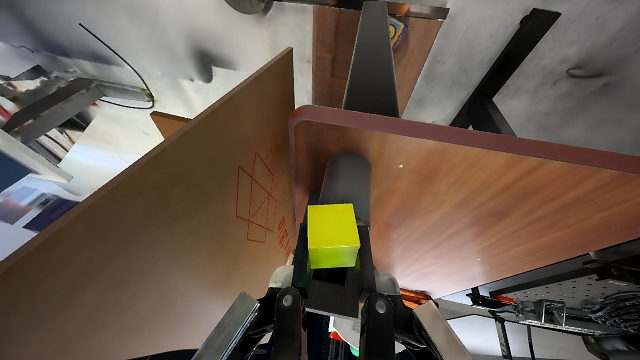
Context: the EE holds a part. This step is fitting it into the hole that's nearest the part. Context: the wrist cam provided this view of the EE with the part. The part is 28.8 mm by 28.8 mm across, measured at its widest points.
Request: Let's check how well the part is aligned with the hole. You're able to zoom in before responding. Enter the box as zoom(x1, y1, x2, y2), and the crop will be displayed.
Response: zoom(290, 200, 400, 310)
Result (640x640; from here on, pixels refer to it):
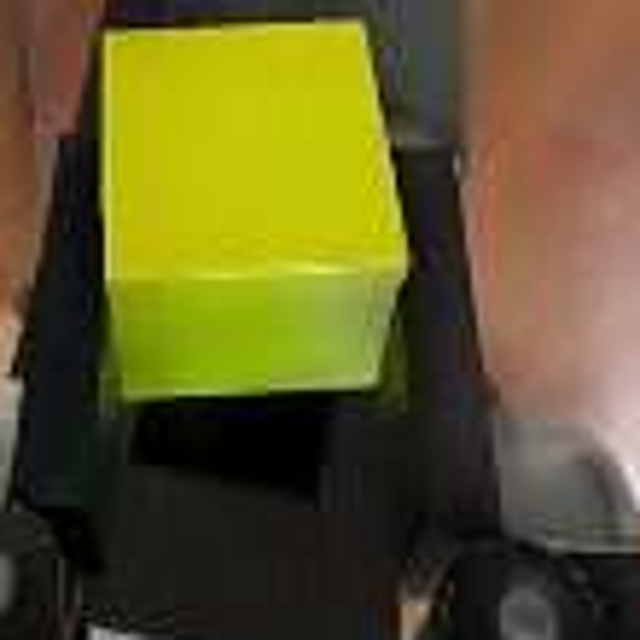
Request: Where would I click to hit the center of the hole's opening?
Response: (235, 370)
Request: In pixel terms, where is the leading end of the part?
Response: (238, 272)
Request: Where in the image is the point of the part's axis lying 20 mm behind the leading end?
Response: (242, 188)
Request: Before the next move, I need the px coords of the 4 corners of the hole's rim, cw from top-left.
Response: (155, 256), (345, 288), (326, 499), (115, 459)
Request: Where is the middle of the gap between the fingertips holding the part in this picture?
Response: (254, 181)
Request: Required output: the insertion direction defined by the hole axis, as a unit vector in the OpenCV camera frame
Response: [0.02, 0.63, 0.78]
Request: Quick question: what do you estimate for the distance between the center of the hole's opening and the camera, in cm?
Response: 19.5 cm
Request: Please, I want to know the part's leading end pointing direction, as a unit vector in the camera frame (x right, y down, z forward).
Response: [0.02, 0.69, 0.72]
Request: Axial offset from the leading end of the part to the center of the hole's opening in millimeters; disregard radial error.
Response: Can't tell exactly from this far: roughly 45 to 65 mm. A closer look would help.
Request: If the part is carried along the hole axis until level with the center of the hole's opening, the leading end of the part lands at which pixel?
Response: (232, 389)
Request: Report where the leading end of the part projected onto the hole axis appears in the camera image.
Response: (242, 250)
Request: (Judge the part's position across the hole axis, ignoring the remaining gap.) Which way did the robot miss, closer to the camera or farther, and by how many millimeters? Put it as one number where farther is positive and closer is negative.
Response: -2.7 mm
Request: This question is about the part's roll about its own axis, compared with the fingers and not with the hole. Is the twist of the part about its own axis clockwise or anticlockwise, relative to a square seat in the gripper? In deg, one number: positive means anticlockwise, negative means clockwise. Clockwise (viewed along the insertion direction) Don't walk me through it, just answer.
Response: +6
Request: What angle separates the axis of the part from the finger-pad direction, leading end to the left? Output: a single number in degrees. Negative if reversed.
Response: +1
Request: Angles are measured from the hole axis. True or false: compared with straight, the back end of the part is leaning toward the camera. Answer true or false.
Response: false
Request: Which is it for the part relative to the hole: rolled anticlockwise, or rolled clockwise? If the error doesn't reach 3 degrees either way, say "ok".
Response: Anticlockwise
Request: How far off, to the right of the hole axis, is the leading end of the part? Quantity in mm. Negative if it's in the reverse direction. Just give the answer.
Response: -0.3
